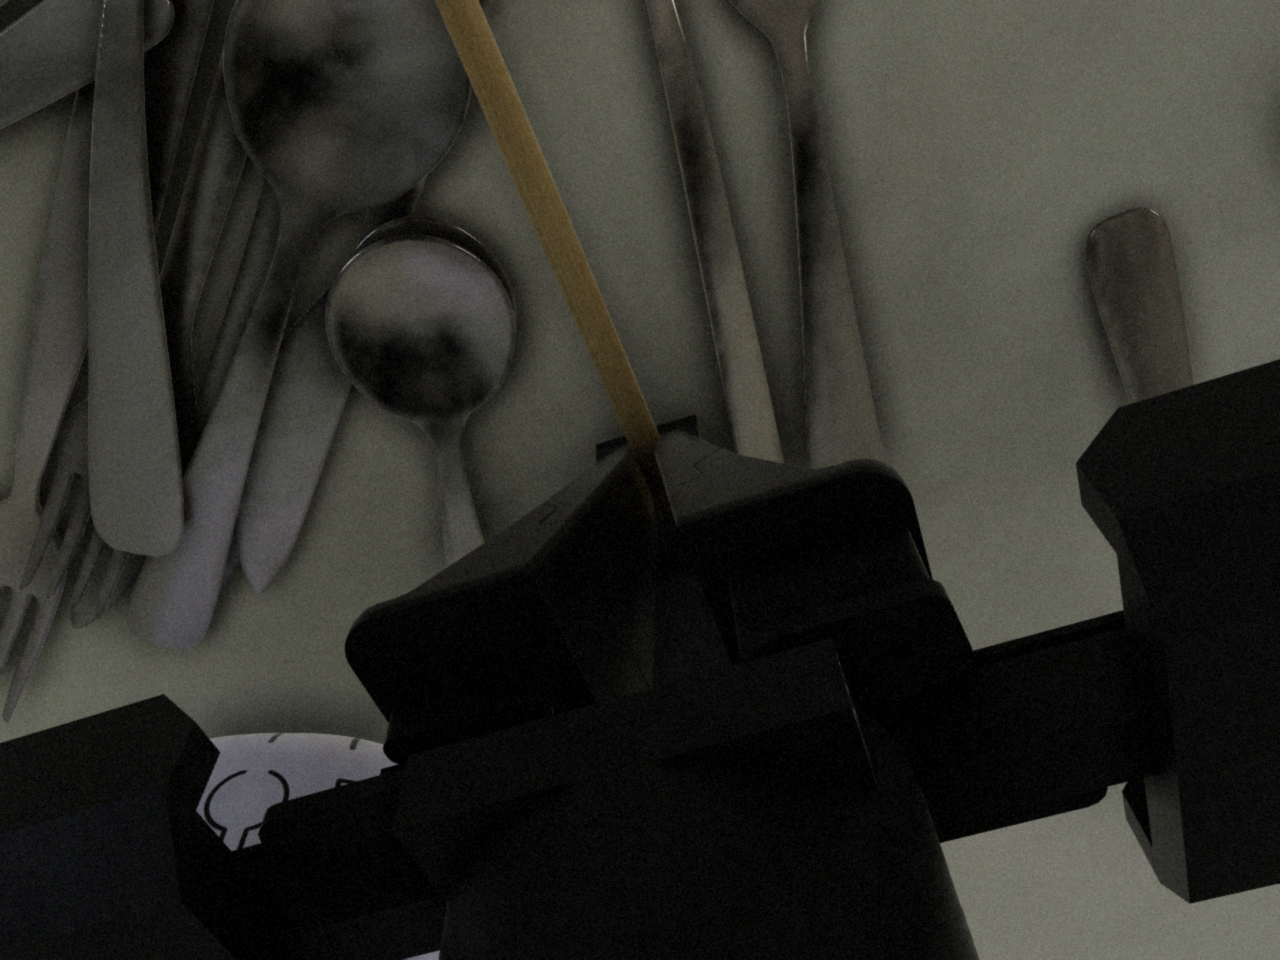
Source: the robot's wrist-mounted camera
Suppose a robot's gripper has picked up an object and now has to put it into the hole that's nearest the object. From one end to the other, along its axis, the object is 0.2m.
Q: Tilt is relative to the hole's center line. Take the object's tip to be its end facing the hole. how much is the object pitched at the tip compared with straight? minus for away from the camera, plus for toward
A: -6°

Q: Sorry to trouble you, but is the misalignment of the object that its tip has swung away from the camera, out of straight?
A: Yes

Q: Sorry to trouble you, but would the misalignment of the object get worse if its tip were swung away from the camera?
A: Yes

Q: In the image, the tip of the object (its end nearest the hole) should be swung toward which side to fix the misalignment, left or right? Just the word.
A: left

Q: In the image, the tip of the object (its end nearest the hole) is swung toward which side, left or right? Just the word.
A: right

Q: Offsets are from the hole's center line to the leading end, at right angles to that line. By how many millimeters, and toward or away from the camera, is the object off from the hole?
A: 1.7 mm toward the camera.
